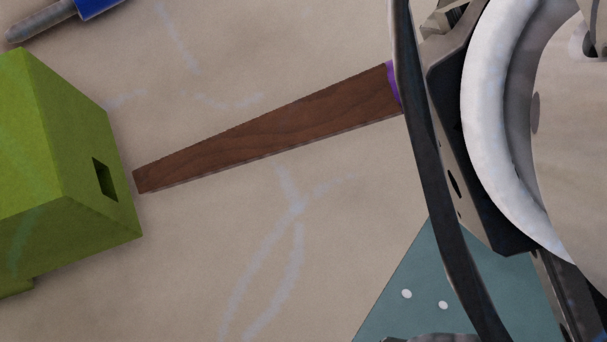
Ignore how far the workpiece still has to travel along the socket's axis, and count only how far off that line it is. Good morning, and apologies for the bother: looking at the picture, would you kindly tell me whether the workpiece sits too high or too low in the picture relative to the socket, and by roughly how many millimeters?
Too low, by 4.1 mm
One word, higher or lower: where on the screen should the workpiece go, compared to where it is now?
higher
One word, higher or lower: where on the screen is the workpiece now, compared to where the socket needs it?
lower
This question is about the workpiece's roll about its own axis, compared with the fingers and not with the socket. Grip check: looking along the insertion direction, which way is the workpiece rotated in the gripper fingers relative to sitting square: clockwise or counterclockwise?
Clockwise
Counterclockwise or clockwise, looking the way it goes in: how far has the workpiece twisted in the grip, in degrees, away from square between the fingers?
clockwise, 14 degrees
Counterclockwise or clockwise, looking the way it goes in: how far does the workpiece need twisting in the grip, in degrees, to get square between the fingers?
counterclockwise, 14 degrees
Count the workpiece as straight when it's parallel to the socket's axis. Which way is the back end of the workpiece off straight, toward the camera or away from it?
Toward the camera, by 6°.
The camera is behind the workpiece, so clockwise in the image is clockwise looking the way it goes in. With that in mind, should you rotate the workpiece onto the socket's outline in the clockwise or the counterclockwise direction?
Rotate it in the clockwise direction.
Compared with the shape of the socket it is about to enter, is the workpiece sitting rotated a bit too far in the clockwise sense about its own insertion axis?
No
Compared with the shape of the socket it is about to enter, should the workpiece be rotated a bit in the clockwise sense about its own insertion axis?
Yes
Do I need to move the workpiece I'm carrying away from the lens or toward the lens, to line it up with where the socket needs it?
I need to move it away from the lens.
